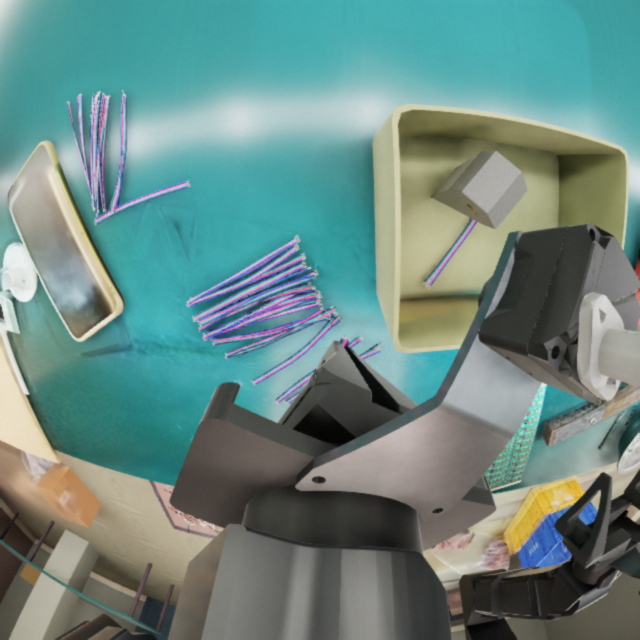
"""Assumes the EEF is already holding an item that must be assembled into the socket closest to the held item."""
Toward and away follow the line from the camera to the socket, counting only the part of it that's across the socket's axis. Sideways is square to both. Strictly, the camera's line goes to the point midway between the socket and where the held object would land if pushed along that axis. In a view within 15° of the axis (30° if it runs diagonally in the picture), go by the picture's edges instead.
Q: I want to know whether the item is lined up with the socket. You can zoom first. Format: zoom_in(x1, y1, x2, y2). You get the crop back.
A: zoom_in(270, 130, 510, 370)
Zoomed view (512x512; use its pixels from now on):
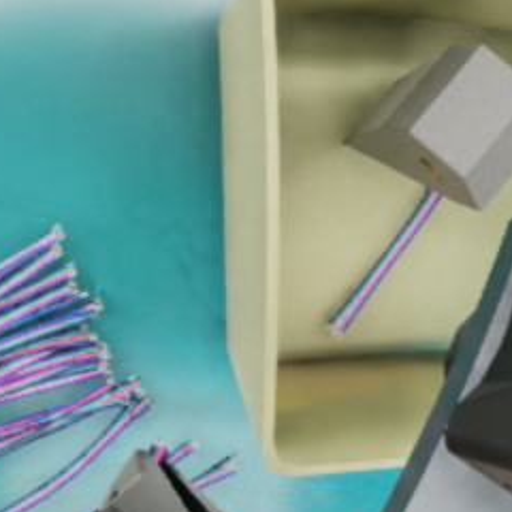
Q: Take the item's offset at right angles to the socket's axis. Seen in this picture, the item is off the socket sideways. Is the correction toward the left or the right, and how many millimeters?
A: Toward the right, 4.3 mm
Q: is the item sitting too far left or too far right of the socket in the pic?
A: too far left
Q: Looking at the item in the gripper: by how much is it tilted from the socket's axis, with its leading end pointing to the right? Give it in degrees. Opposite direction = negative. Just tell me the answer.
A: -10
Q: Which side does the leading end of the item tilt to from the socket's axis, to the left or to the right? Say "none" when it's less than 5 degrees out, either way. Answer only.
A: Left
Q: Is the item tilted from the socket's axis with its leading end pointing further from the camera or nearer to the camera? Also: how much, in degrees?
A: 7 degrees further
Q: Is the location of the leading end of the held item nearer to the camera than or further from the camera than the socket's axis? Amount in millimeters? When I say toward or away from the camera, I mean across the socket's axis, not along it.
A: Unclear from this view: somewhere between 3.0 mm nearer and 8.0 mm further. A closer look or another angle would help.
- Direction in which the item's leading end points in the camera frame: [0.50, -0.84, -0.21]
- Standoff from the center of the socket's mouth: 94.6 mm
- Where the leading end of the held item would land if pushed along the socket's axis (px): (415, 158)
